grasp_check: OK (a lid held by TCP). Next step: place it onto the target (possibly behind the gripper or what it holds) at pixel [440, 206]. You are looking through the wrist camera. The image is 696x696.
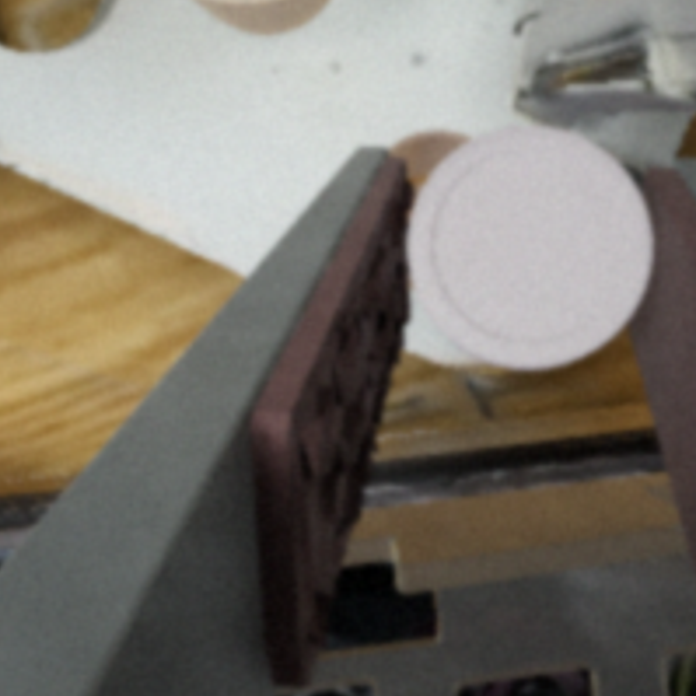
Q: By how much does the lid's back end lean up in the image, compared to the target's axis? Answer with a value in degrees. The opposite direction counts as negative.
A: 4
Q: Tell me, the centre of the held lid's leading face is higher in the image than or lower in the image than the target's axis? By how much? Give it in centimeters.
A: lower, 0.96 cm
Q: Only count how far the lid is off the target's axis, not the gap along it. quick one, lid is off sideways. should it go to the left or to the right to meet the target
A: to the left
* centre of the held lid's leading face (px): x=527, y=253
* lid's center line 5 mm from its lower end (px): x=529, y=245
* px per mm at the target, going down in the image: 7.2
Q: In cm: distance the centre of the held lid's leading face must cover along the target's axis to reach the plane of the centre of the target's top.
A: Unclear when looking along the axis: about 2.70 to 4.00 cm. A look from the side would help.
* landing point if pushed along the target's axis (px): x=486, y=275
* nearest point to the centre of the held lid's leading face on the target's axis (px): x=463, y=157
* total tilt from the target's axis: 8°
